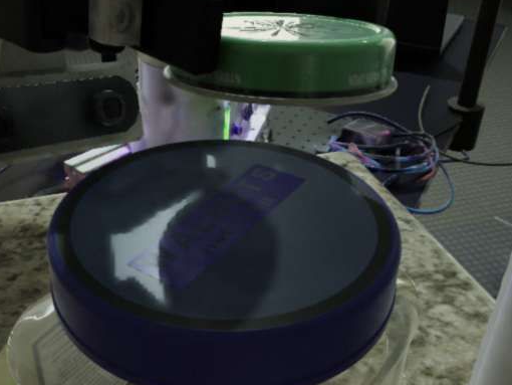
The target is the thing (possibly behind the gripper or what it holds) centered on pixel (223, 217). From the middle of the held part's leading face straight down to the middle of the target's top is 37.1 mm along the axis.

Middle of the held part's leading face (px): [278, 79]
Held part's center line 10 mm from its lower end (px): [280, 47]
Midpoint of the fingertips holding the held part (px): [322, 32]
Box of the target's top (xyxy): [48, 137, 399, 336]
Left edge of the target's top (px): [53, 210]
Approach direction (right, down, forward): [0.01, 0.81, 0.59]
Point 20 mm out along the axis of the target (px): [223, 163]
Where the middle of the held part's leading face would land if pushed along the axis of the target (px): [271, 178]
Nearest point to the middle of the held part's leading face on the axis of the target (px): [224, 112]
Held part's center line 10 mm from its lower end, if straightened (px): [280, 48]
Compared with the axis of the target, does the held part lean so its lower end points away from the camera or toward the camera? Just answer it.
Toward
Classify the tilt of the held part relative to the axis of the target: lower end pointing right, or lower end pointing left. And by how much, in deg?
Left, 1°
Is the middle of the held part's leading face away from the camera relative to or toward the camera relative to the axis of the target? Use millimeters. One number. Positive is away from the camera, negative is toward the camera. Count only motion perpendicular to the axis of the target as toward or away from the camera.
26
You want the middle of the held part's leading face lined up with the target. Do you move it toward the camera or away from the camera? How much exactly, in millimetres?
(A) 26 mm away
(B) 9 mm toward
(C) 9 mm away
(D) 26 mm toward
D
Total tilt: 11°
